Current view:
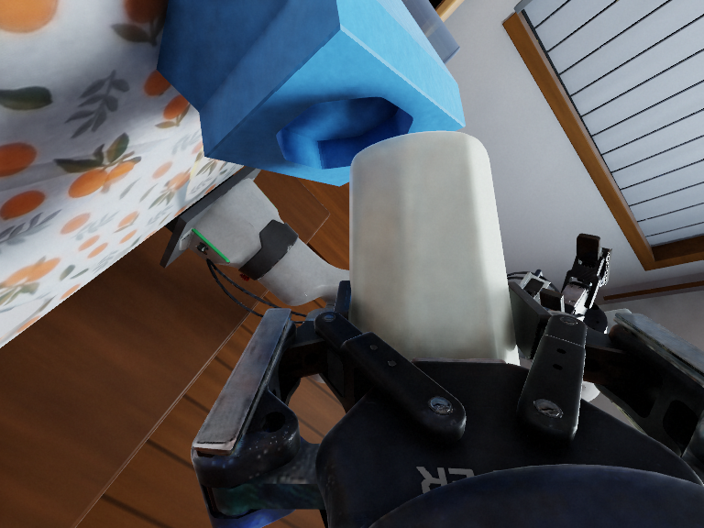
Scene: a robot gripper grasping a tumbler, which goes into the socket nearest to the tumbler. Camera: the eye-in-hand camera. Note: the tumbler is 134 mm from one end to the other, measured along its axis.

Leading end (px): [413, 155]
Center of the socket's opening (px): [344, 140]
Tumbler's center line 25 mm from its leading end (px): [416, 204]
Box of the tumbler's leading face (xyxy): [351, 128, 481, 173]
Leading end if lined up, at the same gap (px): [349, 169]
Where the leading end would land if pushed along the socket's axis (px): [408, 126]
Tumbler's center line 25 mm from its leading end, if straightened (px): [421, 203]

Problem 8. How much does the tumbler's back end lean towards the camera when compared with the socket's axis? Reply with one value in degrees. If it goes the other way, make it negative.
-5

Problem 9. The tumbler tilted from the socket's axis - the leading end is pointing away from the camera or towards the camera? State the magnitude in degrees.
5° towards

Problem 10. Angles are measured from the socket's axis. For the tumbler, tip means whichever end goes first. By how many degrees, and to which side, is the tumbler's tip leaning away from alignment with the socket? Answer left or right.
6 degrees, right

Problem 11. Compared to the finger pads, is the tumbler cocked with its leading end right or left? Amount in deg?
4° left
